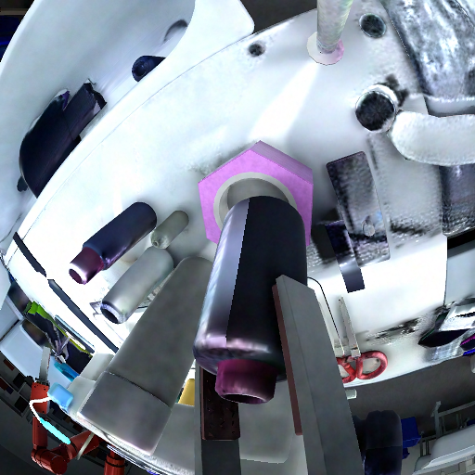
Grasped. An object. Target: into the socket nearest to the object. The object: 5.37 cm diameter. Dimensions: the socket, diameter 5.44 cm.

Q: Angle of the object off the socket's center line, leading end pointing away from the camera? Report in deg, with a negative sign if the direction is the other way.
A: -5

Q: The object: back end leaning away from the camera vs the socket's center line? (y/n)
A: yes

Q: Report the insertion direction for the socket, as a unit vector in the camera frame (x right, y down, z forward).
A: [0.26, -0.51, 0.82]

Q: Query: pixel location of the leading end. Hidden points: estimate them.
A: (264, 228)

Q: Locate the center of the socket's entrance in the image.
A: (254, 214)

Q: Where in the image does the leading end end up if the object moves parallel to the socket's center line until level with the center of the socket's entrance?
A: (267, 217)

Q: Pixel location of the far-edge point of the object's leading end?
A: (251, 255)

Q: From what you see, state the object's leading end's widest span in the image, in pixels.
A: 77 px

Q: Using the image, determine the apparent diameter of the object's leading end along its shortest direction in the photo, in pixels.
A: 62 px

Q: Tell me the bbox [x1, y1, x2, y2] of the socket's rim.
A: [218, 178, 291, 245]

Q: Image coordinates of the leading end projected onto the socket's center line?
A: (249, 224)

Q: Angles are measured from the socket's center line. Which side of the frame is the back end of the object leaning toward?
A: Right

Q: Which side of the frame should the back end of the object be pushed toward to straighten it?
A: Left

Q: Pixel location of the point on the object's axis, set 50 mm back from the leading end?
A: (258, 287)

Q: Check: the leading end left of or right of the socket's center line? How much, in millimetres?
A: right, 10.1 mm

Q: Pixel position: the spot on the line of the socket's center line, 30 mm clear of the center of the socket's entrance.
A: (244, 234)
